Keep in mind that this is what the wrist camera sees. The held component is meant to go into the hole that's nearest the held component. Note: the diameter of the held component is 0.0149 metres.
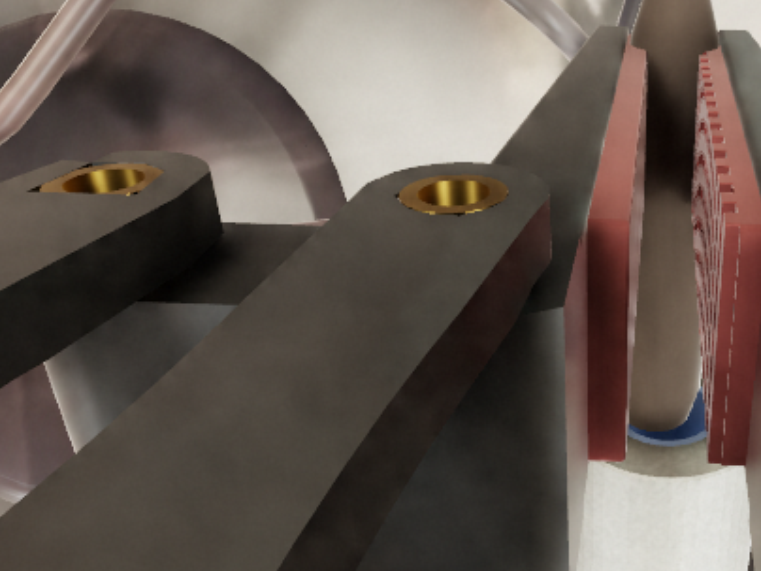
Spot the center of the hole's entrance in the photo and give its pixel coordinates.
[665, 409]
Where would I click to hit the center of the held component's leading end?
[654, 413]
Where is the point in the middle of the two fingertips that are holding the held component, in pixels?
[670, 112]
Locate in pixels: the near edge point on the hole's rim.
[664, 440]
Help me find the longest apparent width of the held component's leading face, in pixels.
70
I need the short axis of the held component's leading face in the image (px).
44
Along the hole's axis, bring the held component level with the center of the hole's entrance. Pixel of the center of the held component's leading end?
[654, 415]
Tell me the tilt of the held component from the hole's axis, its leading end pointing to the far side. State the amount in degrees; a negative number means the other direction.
0.7
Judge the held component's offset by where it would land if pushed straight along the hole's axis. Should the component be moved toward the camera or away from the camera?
away from the camera
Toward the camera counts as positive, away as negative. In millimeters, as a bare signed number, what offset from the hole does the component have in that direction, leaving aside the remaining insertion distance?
1.8
